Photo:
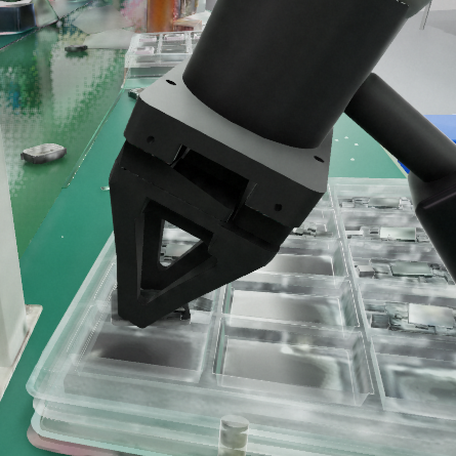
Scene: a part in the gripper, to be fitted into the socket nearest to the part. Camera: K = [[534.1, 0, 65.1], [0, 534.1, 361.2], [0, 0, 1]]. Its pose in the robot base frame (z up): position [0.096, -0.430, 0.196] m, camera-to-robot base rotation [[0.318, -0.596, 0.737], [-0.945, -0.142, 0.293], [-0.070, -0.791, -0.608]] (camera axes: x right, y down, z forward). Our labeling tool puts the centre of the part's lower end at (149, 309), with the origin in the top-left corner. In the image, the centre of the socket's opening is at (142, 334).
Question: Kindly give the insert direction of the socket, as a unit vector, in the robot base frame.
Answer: [0.00, 0.00, -1.00]
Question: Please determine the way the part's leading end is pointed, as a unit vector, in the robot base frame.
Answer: [-0.01, 0.02, -1.00]
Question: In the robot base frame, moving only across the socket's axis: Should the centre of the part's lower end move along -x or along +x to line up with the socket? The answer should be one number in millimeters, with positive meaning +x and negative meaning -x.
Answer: -8.8
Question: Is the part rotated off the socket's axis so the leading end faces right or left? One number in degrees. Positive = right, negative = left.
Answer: -1
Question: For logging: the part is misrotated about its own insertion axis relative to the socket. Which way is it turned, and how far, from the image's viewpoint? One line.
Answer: counterclockwise 14 degrees
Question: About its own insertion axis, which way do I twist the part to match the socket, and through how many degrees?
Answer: Clockwise, through 14 degrees.
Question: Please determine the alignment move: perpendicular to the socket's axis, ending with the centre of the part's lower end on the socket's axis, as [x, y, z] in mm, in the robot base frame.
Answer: [-8.8, 1.4, 0.0]
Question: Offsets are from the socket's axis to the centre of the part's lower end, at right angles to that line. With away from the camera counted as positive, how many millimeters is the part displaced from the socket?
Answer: 8.4 mm
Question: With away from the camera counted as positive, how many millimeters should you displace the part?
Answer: -8.4 mm
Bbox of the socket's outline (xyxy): [67, 304, 212, 371]
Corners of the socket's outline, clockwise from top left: (93, 304), (212, 317), (202, 371), (67, 352)
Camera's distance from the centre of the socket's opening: 27.0 cm
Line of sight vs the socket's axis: 55°
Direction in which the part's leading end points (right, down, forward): [0.05, 0.79, 0.61]
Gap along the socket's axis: 9.5 mm
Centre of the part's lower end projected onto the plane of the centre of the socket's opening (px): (148, 325)
